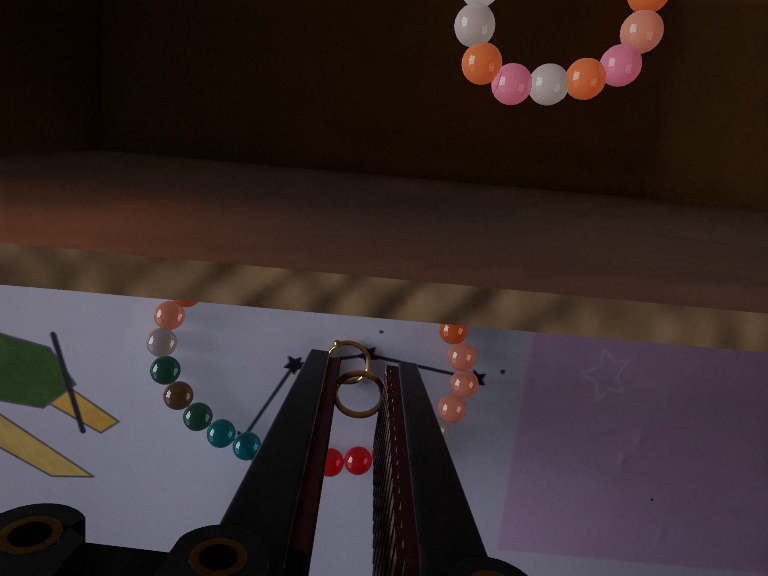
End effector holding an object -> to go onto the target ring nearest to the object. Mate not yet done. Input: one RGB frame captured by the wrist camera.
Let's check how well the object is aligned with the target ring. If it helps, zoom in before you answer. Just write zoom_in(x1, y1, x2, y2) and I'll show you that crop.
zoom_in(270, 300, 410, 440)
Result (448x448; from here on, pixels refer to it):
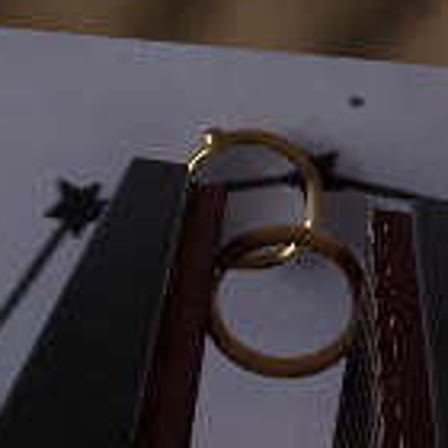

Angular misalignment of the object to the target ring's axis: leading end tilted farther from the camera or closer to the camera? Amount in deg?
7 degrees closer
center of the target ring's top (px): (246,200)
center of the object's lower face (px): (290,293)
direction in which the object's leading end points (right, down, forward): [0.00, -0.33, 0.94]
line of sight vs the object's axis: 30 degrees
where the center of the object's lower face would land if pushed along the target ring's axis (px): (296,210)
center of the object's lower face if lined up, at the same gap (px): (233,282)
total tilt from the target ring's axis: 7 degrees
